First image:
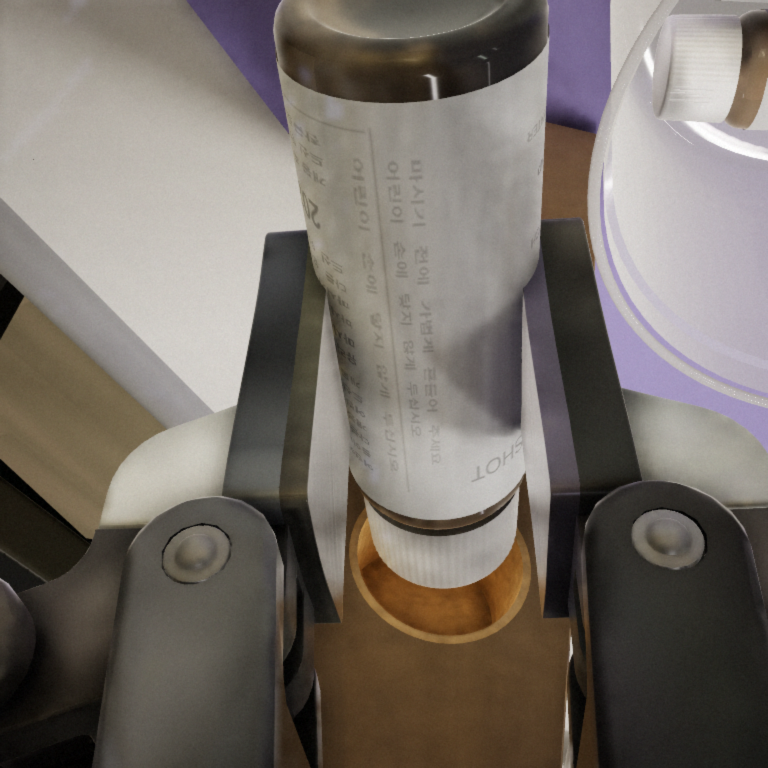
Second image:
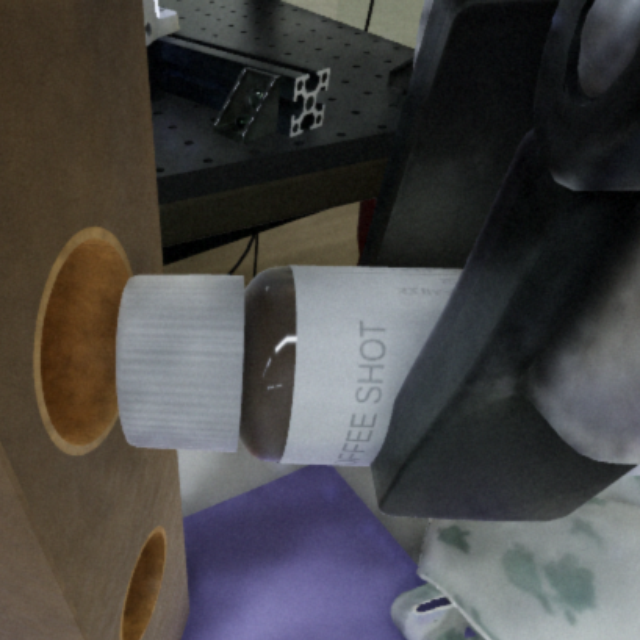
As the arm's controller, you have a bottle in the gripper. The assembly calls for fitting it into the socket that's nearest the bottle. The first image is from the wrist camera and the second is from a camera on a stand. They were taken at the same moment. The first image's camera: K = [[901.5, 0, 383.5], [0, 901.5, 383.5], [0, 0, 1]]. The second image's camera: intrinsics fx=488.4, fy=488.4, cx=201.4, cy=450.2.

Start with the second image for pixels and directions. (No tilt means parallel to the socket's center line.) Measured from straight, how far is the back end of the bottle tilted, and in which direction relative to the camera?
11°, away from the camera

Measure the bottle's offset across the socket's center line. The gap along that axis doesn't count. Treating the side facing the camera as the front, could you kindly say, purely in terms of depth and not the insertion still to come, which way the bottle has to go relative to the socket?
Toward the front

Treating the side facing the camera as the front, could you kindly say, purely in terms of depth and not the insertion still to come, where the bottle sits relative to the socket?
Behind it

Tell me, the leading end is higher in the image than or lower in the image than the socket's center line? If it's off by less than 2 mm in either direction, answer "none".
none

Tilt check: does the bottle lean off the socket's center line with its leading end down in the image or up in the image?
Down
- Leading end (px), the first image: (443, 528)
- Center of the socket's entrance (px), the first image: (440, 556)
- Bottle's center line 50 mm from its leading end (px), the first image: (425, 254)
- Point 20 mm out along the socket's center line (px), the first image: (469, 479)
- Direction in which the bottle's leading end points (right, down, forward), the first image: [0.09, 0.70, 0.71]
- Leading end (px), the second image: (131, 363)
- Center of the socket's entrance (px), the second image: (96, 347)
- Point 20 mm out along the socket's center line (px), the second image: (255, 372)
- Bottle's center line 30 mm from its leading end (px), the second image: (371, 370)
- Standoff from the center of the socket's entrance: 4.1 mm
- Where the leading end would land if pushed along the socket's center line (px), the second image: (101, 358)
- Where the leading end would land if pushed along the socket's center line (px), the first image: (438, 542)

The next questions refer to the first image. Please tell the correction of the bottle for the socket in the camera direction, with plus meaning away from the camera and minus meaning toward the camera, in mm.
-2.1 mm

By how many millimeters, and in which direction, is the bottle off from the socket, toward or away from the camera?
2.1 mm away from the camera
